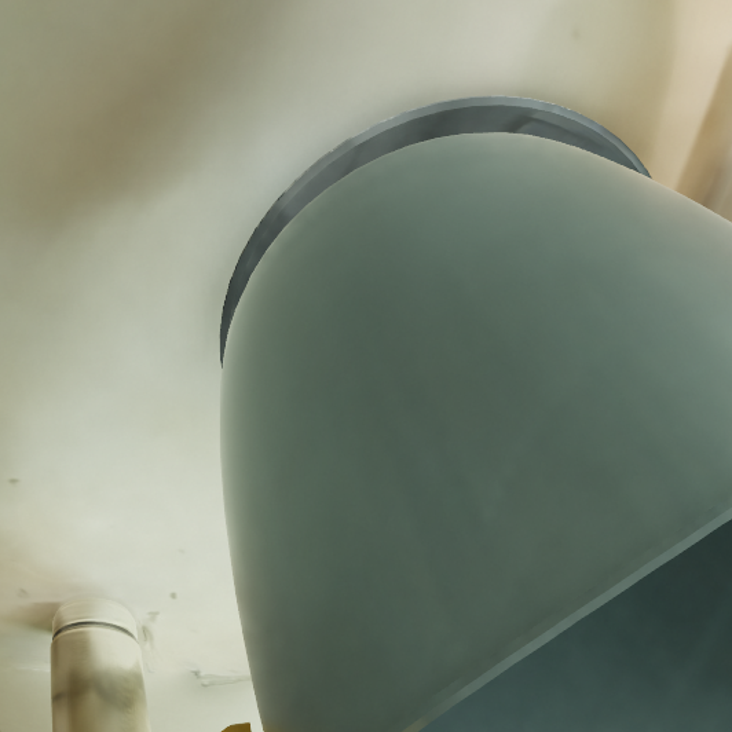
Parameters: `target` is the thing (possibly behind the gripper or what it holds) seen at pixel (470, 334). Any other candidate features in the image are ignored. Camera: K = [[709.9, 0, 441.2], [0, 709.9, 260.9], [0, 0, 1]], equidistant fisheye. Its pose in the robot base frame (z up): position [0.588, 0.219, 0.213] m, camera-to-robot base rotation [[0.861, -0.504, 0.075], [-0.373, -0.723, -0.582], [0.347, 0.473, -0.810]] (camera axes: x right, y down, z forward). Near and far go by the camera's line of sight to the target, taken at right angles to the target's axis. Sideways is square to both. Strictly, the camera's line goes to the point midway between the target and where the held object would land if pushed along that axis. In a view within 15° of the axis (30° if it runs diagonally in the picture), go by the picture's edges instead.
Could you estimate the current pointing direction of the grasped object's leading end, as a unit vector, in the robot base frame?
[-0.01, 0.02, -1.00]
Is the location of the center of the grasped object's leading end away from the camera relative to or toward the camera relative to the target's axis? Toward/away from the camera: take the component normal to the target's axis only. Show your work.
Leading end at [452, 345], target at [470, 334]
Gap along the axis ≈ 11.8 mm
Pushed straight in, it lands at [440, 326]
Its miss has a component of 22.8 px toward the camera
Scale that way ≈ 2.1 px/mm
Offset = 22.8 / 2.1 = 10.9 mm
=> toward
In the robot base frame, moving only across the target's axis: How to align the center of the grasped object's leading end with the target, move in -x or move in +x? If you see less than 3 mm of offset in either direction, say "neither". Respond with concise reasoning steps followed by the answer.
Move right ≈ 7.4 mm, along [1.00, 0.06, 0.00]
Move away from the camera ≈ 10.8 mm, along [0.06, -1.00, 0.00]
x: 7.4 × 1.0 + 10.8 × 0.06 = 8.0 mm
=> +x
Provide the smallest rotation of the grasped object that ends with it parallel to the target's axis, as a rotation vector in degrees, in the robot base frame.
[-1, -1, 0]
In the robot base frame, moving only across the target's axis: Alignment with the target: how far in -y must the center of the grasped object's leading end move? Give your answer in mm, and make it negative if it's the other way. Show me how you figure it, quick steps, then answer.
Move right ≈ 7.4 mm, along [1.00, 0.06, 0.00]
Move away from the camera ≈ 10.8 mm, along [0.06, -1.00, 0.00]
y: 7.4 × 0.06 + 10.8 × -1.0 = -10.4 mm
=> 10.4
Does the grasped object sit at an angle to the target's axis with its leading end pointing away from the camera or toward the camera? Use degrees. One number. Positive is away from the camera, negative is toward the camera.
-1
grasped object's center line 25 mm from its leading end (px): [482, 390]
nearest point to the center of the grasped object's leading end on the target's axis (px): [483, 353]
